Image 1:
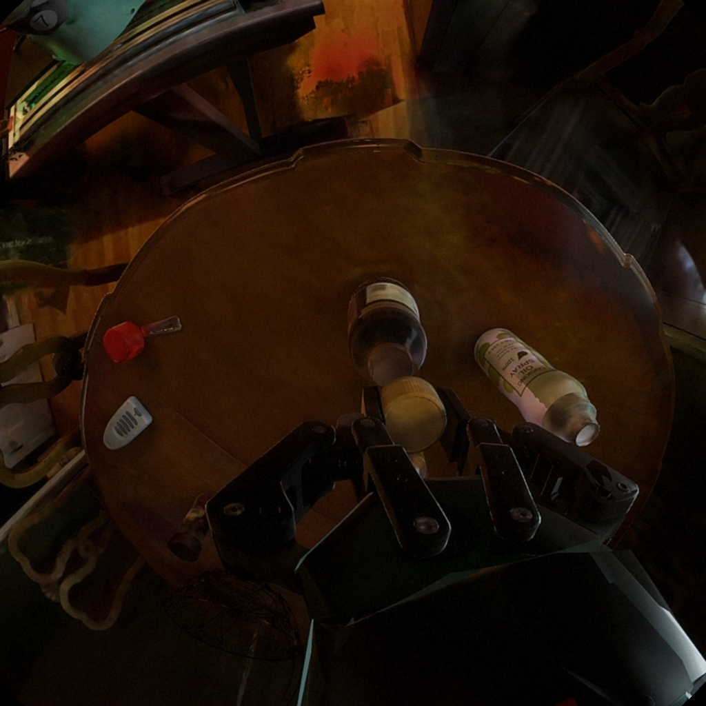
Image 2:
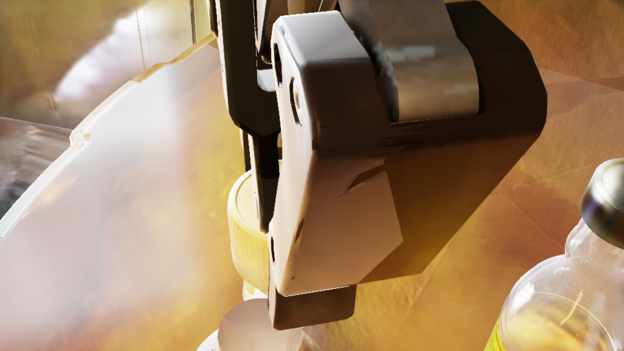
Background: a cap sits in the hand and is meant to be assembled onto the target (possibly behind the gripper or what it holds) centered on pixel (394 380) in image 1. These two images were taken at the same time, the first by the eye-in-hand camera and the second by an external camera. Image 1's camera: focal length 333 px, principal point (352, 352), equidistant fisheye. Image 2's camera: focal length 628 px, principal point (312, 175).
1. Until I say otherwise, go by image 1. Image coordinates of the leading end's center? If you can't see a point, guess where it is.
(406, 407)
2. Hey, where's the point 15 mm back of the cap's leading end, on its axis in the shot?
(411, 420)
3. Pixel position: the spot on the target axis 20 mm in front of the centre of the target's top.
(397, 397)
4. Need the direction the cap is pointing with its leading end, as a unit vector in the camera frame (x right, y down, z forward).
[0.00, -0.27, 0.96]
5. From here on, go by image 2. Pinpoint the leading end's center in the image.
(293, 249)
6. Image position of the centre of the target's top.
(264, 299)
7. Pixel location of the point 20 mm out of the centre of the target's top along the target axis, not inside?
(265, 253)
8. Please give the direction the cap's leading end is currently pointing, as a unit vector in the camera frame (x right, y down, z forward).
[0.00, 0.75, 0.66]
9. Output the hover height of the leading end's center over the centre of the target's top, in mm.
12.3
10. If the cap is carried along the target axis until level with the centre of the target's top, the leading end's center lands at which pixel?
(291, 276)
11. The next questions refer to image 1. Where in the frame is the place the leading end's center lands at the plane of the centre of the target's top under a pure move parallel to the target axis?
(404, 396)
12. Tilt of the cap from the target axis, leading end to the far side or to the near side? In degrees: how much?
2° to the far side
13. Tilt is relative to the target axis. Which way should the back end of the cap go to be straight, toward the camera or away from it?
Away from the camera, by 2°.
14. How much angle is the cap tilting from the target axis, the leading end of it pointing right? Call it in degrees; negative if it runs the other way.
-3
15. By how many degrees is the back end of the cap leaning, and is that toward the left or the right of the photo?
3°, toward the right.
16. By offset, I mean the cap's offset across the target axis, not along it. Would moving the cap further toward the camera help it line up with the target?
Yes
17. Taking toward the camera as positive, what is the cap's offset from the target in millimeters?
-10.4 mm
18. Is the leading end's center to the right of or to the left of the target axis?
right
